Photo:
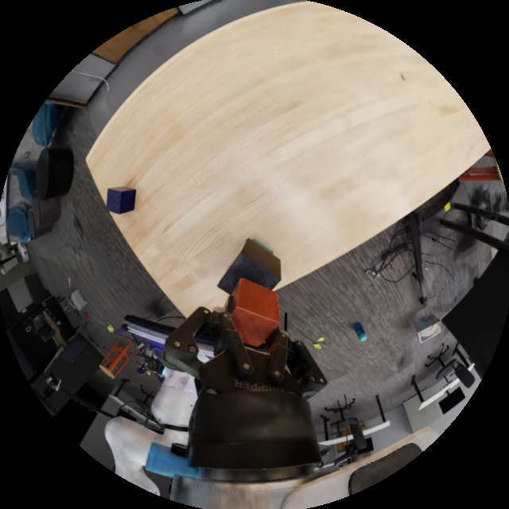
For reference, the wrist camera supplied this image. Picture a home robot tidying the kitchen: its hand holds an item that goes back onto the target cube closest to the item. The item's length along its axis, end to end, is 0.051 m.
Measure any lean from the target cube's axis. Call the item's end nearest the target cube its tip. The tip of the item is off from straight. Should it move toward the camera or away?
away

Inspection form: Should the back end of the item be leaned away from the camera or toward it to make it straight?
The back end should be leaned 3° toward the camera.

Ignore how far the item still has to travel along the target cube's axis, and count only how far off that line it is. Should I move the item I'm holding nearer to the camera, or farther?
I should move it nearer.

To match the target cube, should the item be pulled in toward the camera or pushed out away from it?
Pulled in

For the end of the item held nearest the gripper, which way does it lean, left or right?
right

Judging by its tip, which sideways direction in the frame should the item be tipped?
Right

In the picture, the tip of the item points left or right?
left

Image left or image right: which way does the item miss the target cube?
Image right

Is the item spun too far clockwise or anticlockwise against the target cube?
anticlockwise

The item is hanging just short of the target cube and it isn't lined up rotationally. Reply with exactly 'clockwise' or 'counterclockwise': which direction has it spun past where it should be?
counterclockwise
